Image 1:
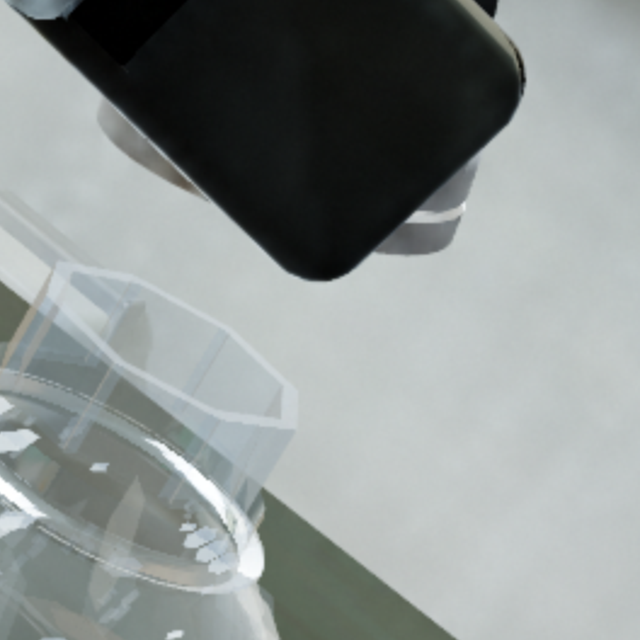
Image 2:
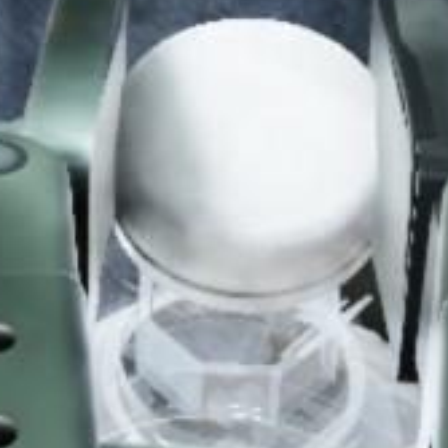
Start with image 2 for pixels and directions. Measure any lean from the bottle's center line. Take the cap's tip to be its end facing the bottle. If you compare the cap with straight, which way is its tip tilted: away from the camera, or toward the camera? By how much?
Away from the camera, 10.6 degrees
